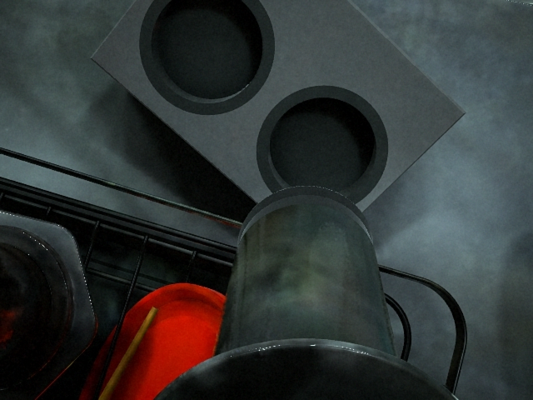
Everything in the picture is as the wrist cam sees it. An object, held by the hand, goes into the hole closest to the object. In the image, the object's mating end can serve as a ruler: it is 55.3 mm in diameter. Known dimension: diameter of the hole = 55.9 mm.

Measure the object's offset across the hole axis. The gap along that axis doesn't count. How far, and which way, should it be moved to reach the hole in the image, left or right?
7.9 mm right
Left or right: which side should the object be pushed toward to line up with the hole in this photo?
right
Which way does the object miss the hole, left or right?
left
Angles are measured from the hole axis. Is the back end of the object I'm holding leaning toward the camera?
No.
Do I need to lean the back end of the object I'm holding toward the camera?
Yes.
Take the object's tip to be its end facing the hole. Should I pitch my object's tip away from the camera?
Yes.
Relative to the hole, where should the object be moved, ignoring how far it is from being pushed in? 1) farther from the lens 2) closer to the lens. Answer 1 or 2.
2
